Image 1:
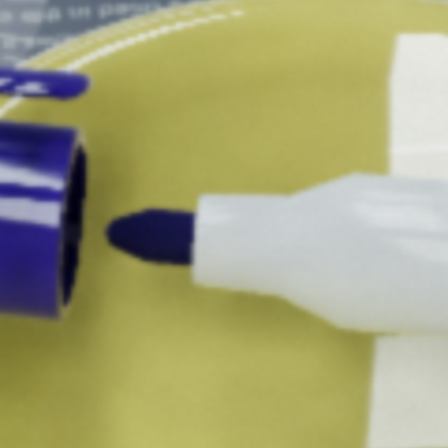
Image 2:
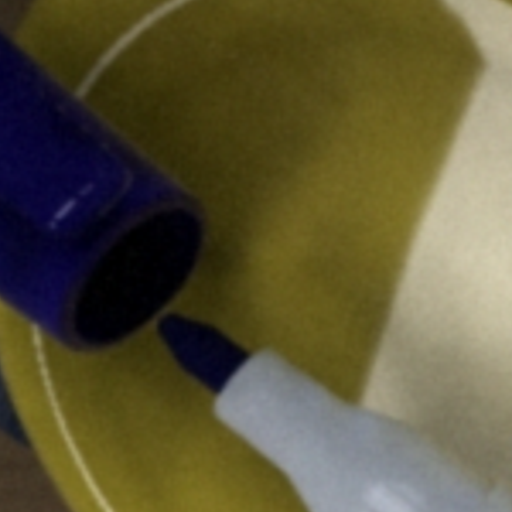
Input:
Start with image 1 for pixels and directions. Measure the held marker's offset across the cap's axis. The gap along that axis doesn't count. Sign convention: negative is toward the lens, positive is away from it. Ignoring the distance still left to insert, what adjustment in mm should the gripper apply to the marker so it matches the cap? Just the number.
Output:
2
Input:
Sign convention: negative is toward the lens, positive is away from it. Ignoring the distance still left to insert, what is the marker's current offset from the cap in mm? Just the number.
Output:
-2
